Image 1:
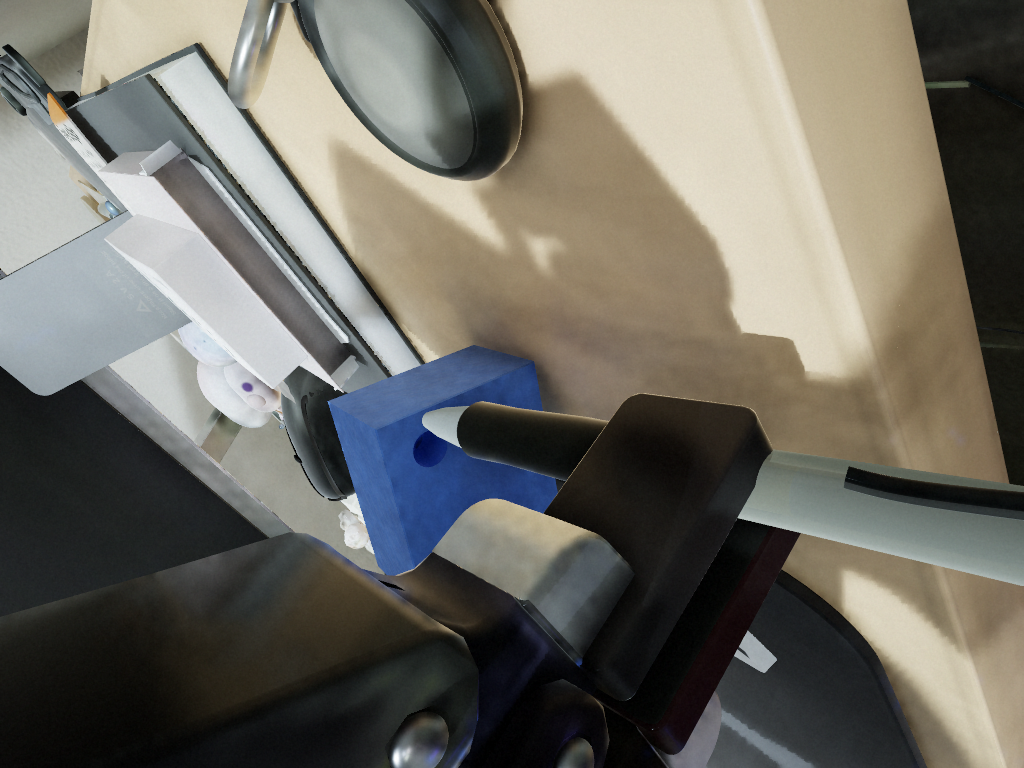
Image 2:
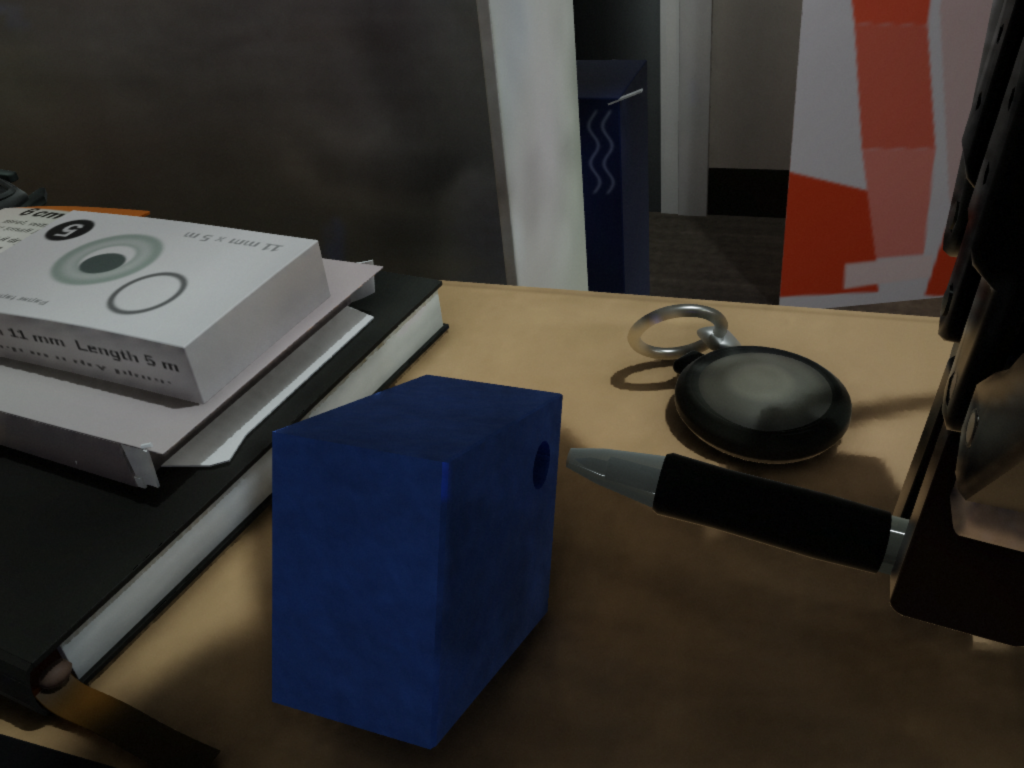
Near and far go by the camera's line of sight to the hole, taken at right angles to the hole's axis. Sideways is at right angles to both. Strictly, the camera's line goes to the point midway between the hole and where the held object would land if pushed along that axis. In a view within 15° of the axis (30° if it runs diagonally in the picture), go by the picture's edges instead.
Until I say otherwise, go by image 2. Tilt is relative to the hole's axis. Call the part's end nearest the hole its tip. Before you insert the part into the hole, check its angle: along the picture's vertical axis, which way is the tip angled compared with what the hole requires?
Up
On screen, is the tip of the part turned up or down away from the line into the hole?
up
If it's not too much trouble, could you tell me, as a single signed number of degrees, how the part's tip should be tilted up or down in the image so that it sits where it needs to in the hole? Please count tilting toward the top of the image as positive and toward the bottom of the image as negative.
-5°
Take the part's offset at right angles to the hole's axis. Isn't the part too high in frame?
Yes
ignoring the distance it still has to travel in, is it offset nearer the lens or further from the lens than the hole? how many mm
further from the lens, 7.5 mm
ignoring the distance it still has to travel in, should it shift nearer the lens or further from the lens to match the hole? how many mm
nearer the lens, 7.5 mm
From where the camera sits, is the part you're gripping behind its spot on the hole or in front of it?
Behind
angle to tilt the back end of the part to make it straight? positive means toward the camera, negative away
+7°
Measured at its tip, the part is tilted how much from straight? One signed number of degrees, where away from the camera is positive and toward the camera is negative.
-7°
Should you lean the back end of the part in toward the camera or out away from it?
toward
